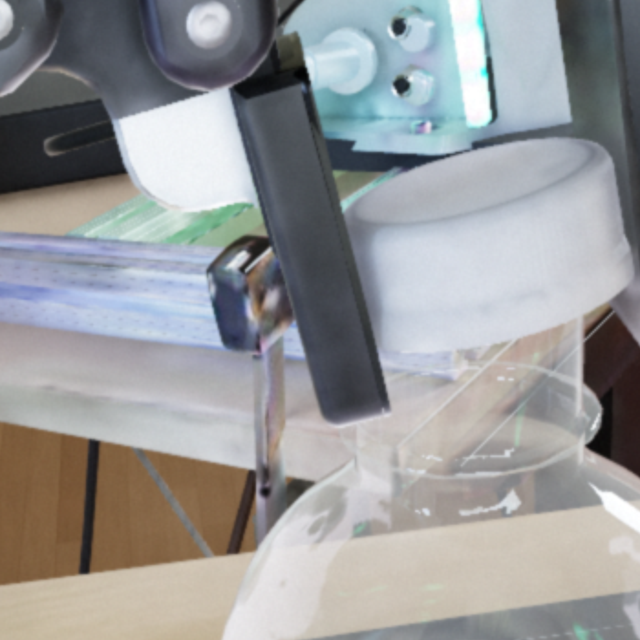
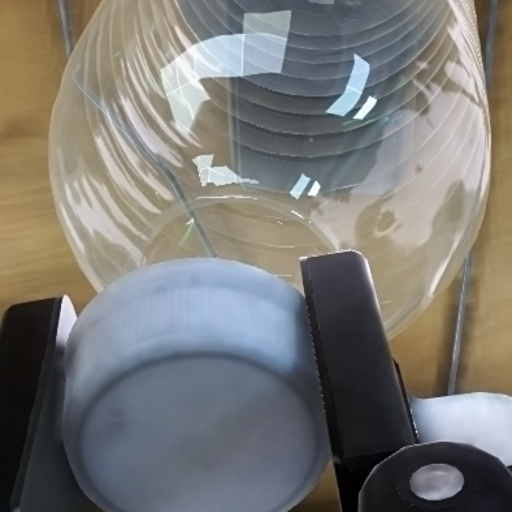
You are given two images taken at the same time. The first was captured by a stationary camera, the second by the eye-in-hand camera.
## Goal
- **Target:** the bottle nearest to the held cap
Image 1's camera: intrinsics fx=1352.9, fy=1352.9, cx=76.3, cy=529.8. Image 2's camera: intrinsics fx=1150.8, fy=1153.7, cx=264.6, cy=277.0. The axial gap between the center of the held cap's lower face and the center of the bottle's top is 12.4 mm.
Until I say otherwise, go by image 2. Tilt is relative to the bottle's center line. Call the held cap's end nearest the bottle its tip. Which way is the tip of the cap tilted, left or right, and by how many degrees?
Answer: Left, 9.3 degrees
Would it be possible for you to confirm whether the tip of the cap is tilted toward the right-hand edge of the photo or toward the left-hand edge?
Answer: It is tilted toward the left-hand edge.
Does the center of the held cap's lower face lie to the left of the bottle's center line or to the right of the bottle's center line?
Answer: Left
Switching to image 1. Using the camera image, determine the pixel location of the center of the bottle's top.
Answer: (465, 405)
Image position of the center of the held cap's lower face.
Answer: (489, 295)
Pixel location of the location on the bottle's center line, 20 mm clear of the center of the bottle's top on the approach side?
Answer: (460, 225)
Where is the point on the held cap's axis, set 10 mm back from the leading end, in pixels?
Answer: (471, 202)
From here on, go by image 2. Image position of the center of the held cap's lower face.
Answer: (199, 368)
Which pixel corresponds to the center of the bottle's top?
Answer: (238, 305)
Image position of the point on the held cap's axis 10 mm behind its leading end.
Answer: (200, 432)
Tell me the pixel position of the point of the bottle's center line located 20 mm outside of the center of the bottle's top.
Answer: (215, 418)
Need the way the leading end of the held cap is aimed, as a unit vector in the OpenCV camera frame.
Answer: [-0.06, -0.57, 0.82]
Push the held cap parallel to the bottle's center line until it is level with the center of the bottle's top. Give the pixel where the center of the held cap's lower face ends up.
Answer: (215, 301)
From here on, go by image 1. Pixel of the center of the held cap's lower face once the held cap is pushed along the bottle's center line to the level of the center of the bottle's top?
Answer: (491, 405)
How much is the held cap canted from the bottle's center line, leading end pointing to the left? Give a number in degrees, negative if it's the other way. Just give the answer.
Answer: -9.2
